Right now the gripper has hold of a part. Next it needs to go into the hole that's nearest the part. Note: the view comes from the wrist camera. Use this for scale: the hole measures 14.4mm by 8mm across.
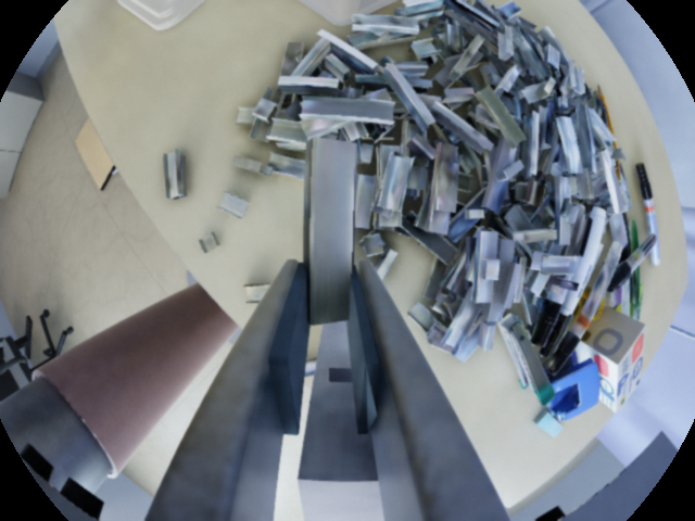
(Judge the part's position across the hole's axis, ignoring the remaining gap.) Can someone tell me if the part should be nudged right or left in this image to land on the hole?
It should be nudged right.
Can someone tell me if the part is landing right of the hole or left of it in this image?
It's landing left of it.
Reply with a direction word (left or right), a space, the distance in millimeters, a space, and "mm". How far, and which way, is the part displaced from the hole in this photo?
left 7.5 mm
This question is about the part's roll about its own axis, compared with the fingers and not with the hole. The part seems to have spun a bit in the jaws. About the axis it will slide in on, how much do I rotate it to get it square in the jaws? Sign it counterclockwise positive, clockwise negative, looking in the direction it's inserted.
-23°
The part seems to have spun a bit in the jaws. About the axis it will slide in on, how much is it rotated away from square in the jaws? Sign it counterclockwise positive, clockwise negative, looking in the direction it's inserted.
23°
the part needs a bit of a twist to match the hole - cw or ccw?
cw
